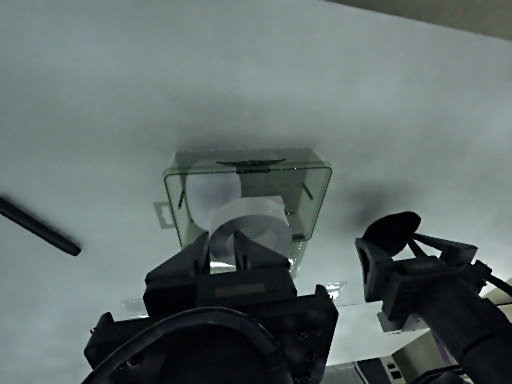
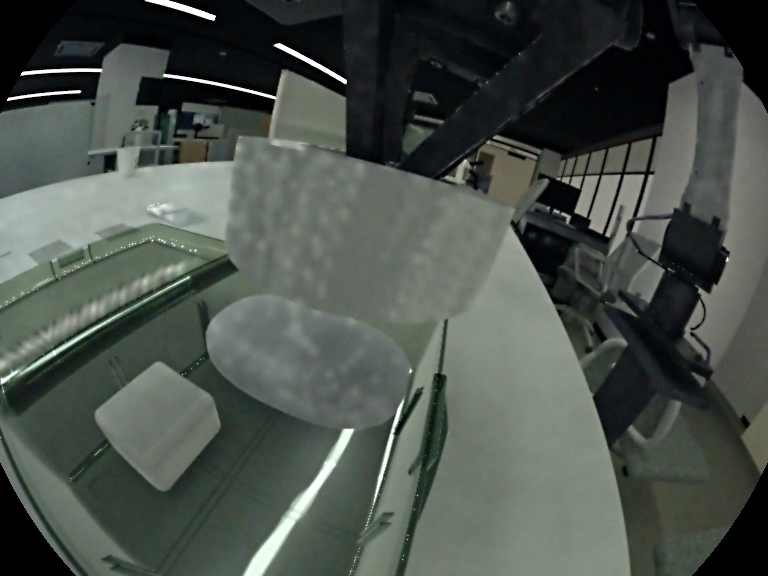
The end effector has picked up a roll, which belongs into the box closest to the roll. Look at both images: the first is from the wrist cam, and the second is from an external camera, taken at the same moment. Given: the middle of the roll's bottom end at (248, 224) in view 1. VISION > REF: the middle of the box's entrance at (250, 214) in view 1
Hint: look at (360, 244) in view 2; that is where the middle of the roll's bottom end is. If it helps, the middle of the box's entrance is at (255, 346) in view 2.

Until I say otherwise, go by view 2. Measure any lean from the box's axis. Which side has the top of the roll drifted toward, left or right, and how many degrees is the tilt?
Right, 3°
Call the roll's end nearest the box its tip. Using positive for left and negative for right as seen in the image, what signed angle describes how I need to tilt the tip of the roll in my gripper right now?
-3°
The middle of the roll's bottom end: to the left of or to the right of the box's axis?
Right
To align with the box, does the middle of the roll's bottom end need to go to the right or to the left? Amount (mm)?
Left, 26.3 mm
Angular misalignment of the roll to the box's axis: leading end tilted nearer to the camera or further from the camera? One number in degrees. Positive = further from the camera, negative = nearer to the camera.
1
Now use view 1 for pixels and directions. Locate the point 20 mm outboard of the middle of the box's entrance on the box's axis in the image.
(253, 228)
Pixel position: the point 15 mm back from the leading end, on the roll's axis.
(250, 237)
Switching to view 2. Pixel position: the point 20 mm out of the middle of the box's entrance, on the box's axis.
(255, 289)
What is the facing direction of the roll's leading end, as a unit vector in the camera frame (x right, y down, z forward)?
[-0.27, 0.86, 0.43]
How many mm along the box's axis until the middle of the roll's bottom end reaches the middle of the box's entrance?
37.6 mm
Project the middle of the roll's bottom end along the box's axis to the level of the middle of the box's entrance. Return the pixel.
(339, 360)
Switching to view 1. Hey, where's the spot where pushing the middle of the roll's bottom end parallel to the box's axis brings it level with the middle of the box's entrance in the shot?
(243, 197)
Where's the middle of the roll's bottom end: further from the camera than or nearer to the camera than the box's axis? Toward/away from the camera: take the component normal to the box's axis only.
Nearer
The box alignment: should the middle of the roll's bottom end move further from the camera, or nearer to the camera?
Further
